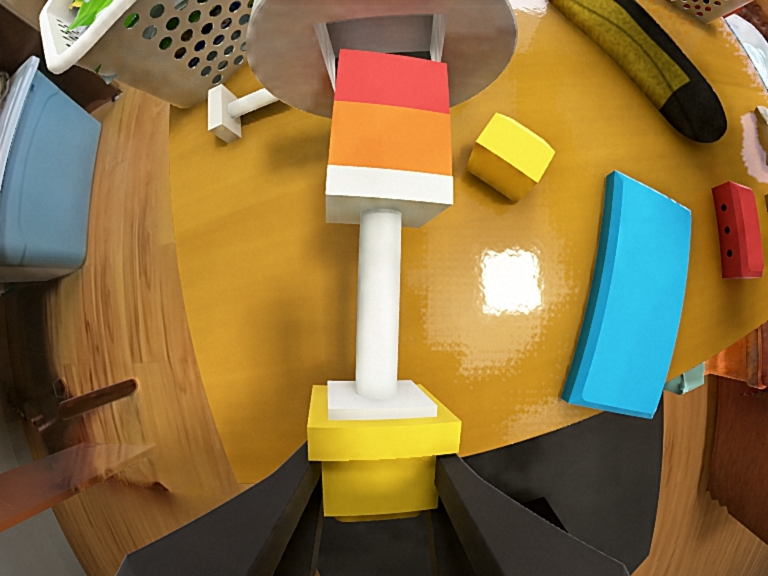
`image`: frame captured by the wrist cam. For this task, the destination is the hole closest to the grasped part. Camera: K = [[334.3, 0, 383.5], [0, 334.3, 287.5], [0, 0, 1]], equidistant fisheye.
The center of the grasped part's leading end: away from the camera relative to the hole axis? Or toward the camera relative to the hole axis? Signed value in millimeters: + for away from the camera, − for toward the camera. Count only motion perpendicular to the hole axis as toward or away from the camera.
8.2
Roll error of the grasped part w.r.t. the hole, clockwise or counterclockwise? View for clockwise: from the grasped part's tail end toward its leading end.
Clockwise
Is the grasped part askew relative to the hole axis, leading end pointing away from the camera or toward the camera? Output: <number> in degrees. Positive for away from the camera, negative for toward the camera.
-1
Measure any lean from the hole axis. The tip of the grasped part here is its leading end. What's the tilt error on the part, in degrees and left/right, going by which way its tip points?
6° right
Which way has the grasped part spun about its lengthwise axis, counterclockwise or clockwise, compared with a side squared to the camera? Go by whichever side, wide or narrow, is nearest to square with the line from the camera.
Clockwise
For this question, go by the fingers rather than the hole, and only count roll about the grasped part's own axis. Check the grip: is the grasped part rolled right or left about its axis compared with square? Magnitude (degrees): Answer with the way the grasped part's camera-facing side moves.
9 degrees right
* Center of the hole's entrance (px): (383, 57)
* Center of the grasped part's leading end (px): (385, 83)
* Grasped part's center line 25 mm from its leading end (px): (383, 148)
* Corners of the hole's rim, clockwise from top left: (313, 24), (447, 14), (436, 87), (335, 94)
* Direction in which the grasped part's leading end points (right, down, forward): [0.03, -1.00, 0.03]
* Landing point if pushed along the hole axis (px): (384, 72)
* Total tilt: 6 degrees
